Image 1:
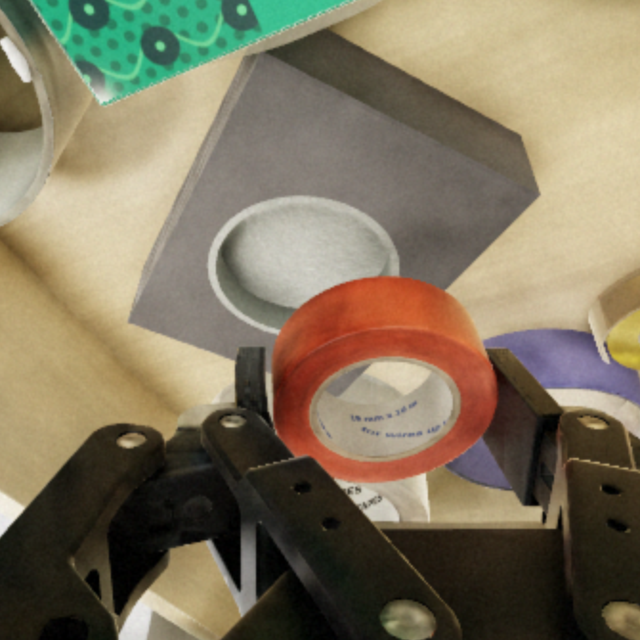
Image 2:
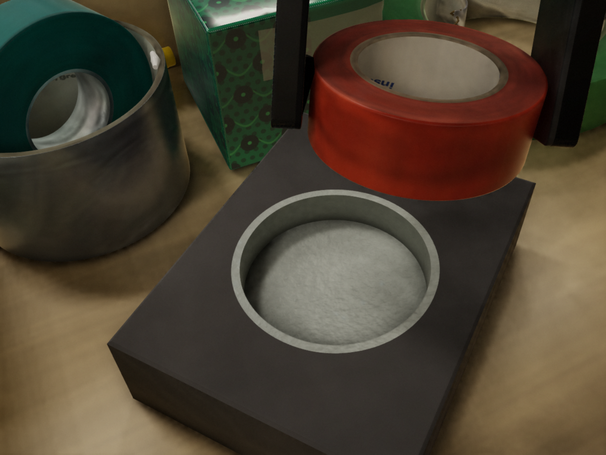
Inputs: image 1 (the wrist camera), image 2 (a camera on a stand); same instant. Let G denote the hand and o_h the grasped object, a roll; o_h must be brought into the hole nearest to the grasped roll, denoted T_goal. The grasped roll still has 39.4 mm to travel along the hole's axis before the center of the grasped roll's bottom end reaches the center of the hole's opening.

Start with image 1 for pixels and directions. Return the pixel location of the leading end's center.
[374, 359]

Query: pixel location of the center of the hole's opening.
[302, 274]

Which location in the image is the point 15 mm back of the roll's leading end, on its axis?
[382, 401]

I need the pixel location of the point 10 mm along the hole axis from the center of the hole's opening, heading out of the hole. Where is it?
[301, 297]

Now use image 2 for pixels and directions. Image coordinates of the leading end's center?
[415, 136]

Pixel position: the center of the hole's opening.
[334, 262]

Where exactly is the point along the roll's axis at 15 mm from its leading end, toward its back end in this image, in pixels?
[425, 80]

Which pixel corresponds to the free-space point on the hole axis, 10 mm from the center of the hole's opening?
[334, 239]

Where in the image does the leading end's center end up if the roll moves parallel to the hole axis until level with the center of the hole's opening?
[402, 241]

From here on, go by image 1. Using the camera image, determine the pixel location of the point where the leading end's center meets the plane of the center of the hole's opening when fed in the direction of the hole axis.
[369, 257]

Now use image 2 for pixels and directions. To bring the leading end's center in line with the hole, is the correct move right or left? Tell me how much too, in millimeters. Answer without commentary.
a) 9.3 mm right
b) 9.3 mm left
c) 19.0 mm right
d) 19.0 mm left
d

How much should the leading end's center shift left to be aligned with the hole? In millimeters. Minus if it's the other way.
19.0

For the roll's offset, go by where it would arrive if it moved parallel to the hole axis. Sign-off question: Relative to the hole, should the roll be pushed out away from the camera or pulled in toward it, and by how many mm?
In toward the camera, 9.7 mm

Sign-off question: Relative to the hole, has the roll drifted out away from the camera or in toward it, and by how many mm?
Out away from the camera, 9.7 mm

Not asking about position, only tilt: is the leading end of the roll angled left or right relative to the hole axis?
Left

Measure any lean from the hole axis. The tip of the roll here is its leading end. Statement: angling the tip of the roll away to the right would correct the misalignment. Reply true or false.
true

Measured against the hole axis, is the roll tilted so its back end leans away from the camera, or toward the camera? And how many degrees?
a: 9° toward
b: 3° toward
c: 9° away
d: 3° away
c

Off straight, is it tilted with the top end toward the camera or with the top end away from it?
Top away

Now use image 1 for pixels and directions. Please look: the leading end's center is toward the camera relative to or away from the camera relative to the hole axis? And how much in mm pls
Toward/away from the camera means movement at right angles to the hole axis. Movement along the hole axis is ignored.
Toward, 6.7 mm

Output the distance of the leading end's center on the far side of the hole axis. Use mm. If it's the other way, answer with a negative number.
-6.7

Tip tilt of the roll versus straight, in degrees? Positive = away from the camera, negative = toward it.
+8°

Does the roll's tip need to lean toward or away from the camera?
It needs to lean toward the camera.

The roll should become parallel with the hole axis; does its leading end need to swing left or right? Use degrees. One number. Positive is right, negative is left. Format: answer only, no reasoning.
5

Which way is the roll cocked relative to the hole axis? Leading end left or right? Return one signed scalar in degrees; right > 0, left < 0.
-5
